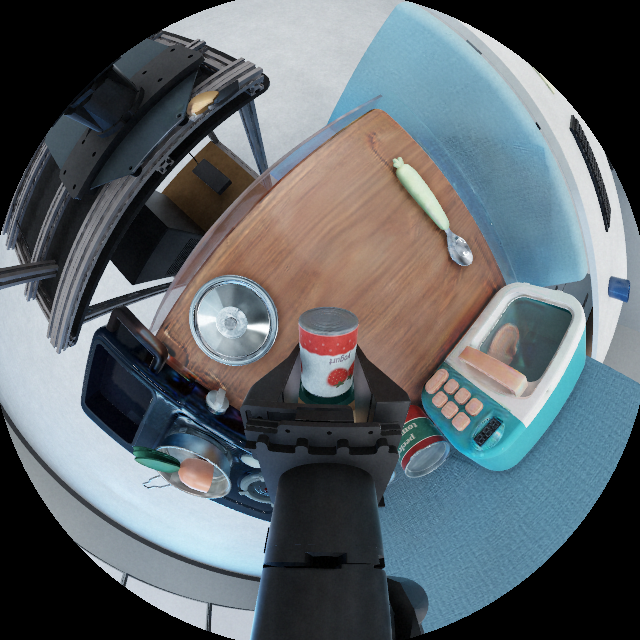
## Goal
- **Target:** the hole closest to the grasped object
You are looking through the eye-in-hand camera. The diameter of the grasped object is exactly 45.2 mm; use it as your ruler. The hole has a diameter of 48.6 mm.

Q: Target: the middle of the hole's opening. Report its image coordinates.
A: (327, 384)
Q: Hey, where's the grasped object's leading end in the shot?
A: (326, 379)
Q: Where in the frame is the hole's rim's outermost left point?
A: (301, 384)
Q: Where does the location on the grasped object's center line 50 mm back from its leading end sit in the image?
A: (328, 331)
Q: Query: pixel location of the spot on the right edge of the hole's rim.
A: (353, 384)
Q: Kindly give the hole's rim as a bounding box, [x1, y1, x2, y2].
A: [301, 367, 353, 404]
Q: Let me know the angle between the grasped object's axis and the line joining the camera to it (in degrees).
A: 48°
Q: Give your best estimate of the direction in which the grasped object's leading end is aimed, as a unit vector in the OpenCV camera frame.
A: [-0.01, 0.89, 0.45]
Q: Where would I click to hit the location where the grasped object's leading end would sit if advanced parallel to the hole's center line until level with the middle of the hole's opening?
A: (326, 386)
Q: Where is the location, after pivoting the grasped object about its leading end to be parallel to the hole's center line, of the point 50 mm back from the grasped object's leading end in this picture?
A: (327, 333)
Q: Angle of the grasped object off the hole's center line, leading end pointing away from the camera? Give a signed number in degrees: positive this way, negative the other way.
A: -3
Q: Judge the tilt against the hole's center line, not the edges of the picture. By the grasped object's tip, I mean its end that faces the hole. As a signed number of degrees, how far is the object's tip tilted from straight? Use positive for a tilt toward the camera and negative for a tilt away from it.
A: +3°
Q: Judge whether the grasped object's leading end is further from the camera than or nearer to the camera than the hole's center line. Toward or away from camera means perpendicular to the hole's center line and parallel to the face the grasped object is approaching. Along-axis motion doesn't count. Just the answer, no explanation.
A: nearer
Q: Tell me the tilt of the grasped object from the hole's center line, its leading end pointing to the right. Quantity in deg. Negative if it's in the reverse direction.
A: -1
